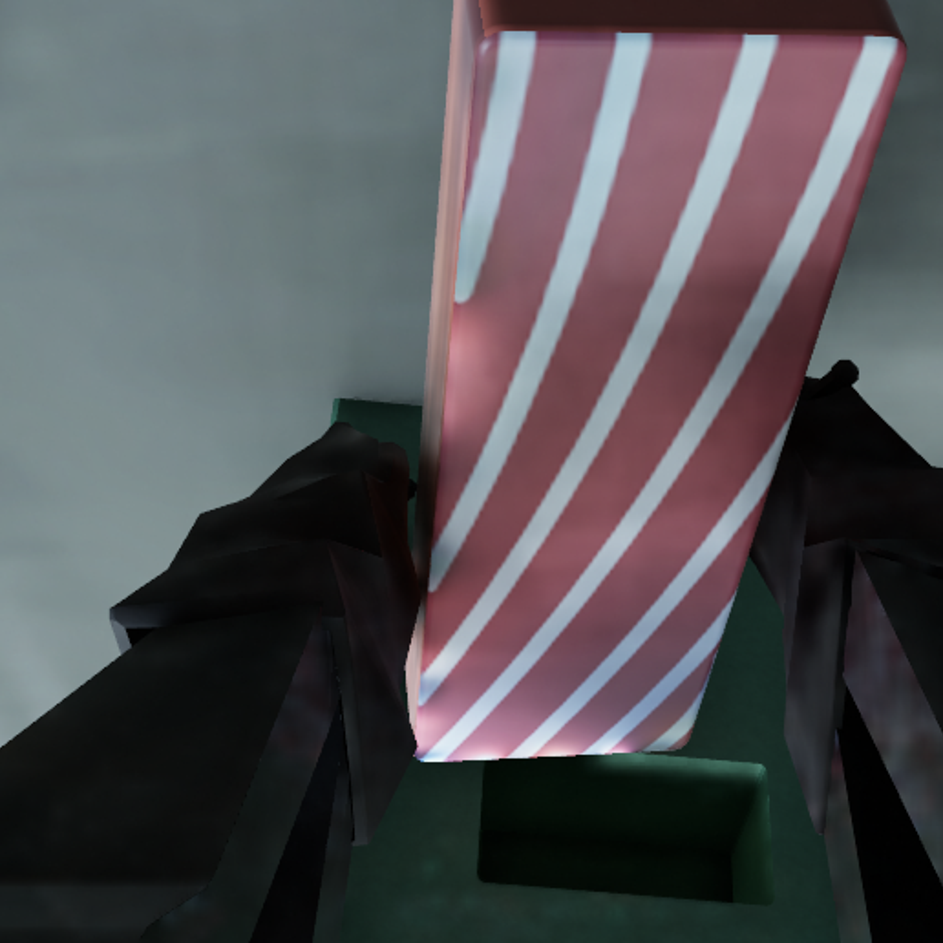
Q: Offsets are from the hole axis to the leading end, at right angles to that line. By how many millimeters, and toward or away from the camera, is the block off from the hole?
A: 3.1 mm toward the camera.
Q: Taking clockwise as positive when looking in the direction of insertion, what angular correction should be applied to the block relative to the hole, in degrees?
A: 8.7°
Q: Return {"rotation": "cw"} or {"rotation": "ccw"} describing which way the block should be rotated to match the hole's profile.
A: {"rotation": "cw"}
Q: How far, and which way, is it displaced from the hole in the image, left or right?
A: 10.4 mm left
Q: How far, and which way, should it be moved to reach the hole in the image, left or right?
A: 10.4 mm right
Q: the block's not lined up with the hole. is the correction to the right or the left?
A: to the right
